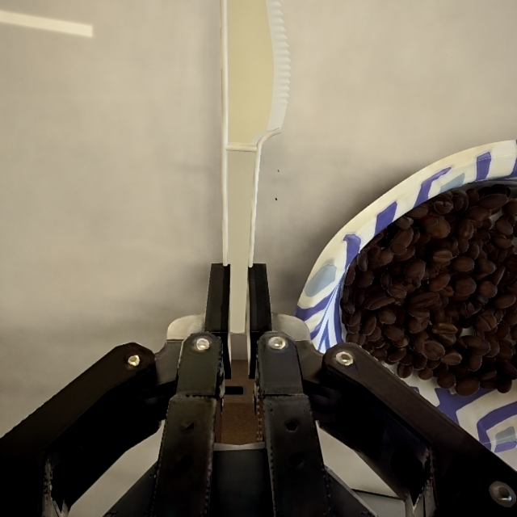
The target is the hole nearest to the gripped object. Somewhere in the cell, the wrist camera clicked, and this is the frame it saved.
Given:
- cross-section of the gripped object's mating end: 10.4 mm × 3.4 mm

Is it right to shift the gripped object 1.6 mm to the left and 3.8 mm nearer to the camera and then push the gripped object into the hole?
No. That move goes the wrong way. Tilt the gripped object's back end 8° further from the camera, pivoting on its leading end. Roll it 6° anticlockwise, as seen from its back end. Move the gripped object 1.6 mm to the left and 3.8 mm further from the camera. Then push it straight in.
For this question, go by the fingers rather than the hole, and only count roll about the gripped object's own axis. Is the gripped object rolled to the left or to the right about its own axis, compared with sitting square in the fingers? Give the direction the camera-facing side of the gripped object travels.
Left
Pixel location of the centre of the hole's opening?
[230, 390]
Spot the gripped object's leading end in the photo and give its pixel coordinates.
[236, 334]
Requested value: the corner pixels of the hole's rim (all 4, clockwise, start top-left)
[216, 386], [243, 386], [243, 394], [216, 394]
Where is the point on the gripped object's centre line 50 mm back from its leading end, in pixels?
[238, 232]
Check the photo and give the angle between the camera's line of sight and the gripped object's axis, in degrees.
43°
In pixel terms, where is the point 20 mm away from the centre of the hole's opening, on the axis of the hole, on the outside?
[231, 356]
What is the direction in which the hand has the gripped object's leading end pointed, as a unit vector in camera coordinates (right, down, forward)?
[-0.04, 0.79, 0.61]
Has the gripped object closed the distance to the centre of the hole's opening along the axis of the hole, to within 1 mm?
No
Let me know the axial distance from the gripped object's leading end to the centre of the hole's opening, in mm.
35.0 mm
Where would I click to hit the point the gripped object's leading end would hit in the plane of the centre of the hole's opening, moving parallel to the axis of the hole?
[233, 396]
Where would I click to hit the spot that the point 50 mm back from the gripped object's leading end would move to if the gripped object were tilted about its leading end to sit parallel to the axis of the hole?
[242, 222]
